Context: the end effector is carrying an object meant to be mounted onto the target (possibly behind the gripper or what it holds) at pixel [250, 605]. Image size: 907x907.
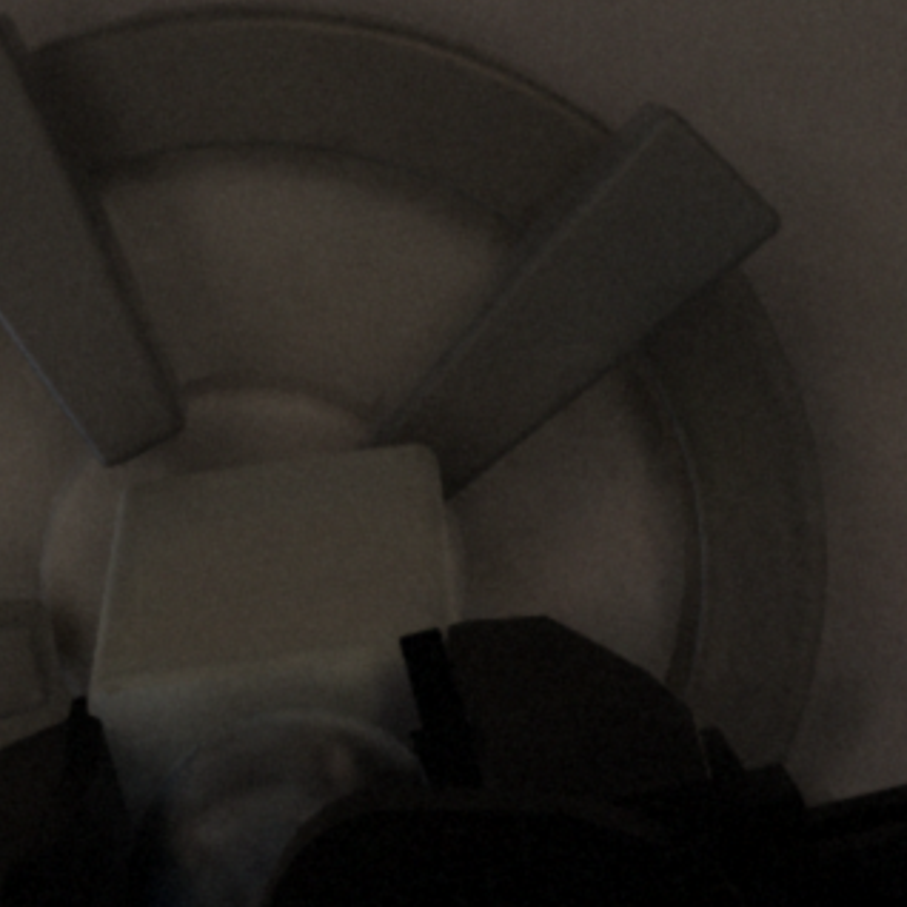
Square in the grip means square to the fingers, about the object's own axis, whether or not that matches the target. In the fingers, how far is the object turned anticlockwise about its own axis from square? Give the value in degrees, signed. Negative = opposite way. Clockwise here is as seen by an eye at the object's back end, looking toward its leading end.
-7
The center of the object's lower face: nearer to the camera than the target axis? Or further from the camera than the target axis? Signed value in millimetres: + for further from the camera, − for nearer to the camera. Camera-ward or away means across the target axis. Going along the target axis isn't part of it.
-3.8
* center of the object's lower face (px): (297, 612)
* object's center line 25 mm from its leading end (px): (294, 698)
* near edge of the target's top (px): (255, 452)
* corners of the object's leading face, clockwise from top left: (116, 482), (434, 439), (474, 739), (166, 777)
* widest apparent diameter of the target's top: 316 px
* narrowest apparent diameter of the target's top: 295 px
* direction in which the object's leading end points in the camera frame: [0.05, -0.23, 0.97]
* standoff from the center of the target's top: 12.5 mm
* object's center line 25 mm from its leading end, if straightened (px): (297, 700)
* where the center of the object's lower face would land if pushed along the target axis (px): (297, 575)
